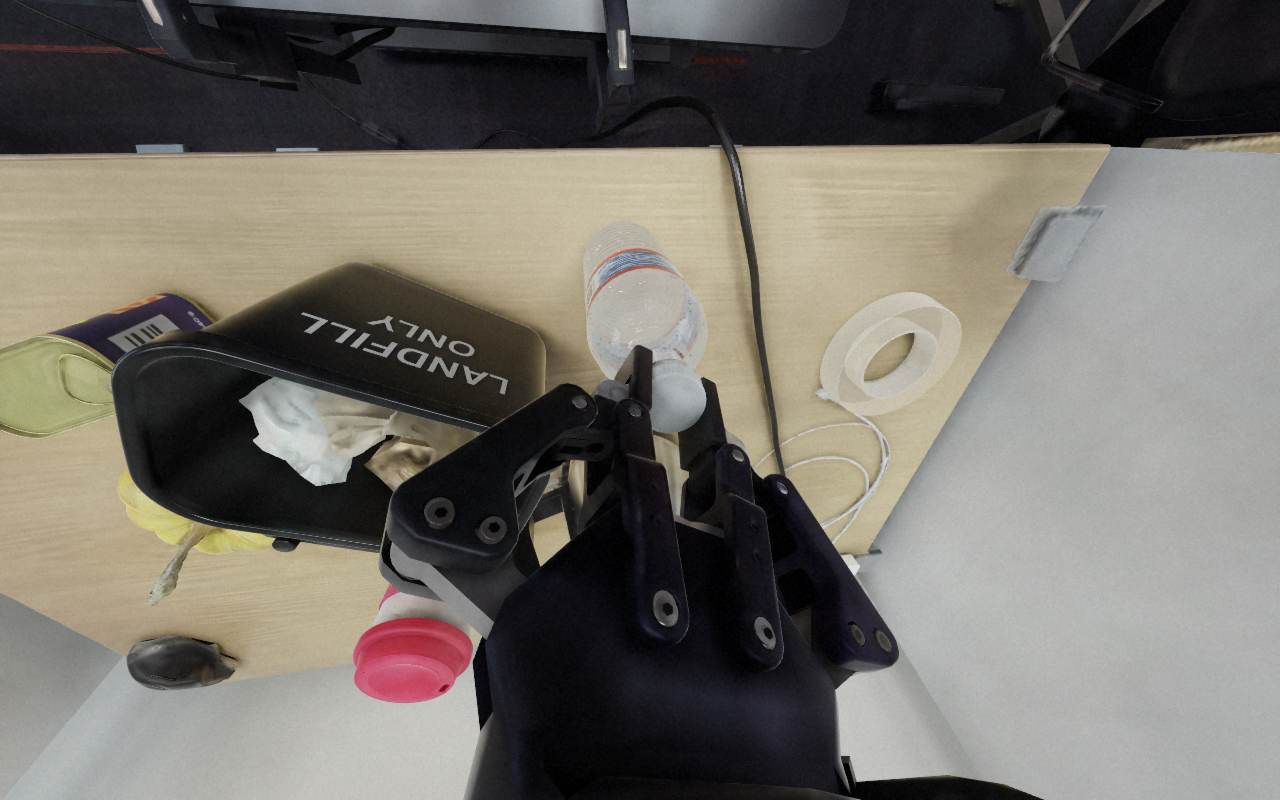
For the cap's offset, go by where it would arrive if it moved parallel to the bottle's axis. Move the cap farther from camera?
Yes
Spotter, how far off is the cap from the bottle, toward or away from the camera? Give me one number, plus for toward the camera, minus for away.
+1.7 mm
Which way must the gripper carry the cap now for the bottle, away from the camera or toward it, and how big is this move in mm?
Away from the camera, 1.7 mm.
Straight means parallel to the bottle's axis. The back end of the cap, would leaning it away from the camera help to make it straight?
Yes
